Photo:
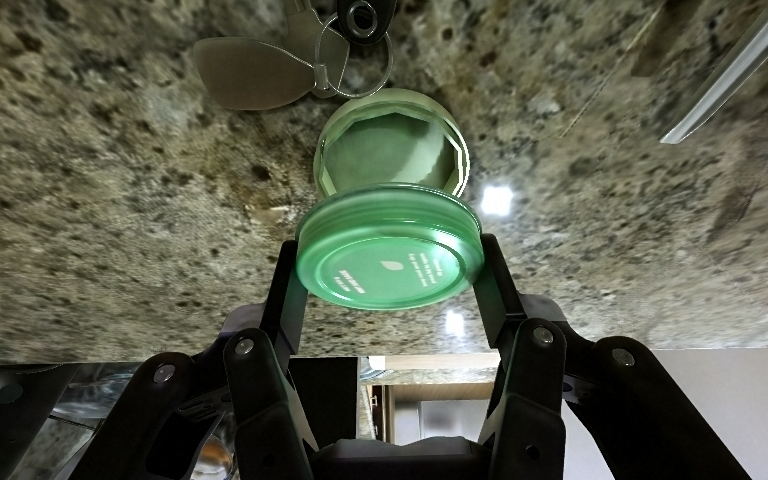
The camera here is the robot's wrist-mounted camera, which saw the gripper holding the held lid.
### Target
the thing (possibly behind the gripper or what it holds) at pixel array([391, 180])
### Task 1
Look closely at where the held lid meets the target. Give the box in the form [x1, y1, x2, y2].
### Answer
[190, 10, 550, 370]
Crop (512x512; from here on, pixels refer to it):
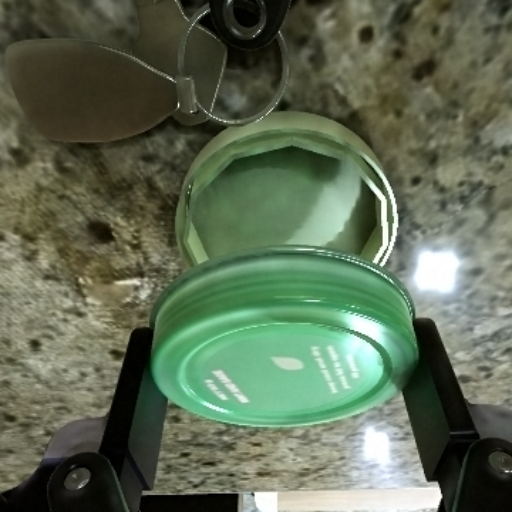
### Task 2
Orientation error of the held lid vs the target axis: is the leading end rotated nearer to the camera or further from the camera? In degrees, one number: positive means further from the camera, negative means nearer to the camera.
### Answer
-9
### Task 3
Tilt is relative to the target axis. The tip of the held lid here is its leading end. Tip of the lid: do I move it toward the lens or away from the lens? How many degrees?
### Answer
Away from the lens, 9°
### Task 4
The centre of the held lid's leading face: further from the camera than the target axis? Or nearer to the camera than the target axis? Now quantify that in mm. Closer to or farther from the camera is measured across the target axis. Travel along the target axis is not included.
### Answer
11 mm further
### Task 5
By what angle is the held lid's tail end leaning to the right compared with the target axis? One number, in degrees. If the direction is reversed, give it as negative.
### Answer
0
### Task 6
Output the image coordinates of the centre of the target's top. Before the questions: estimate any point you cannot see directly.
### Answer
(286, 242)
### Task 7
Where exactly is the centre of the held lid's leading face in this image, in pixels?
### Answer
(282, 335)
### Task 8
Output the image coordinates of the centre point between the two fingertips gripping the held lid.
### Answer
(282, 328)
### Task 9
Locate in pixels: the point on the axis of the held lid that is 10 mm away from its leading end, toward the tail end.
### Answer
(284, 366)
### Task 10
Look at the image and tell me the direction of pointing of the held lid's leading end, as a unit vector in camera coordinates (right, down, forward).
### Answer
[-0.03, -0.83, 0.56]
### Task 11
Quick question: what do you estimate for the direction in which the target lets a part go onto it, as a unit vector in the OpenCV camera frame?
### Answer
[-0.02, -0.74, 0.68]
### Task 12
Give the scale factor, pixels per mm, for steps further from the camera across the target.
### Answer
2.7
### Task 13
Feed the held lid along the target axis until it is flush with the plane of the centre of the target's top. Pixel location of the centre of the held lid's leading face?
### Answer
(279, 271)
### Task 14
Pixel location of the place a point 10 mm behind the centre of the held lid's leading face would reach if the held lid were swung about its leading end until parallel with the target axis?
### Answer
(283, 363)
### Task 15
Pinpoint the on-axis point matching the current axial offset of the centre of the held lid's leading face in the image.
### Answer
(290, 306)
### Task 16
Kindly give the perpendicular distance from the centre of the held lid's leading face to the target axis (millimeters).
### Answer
12
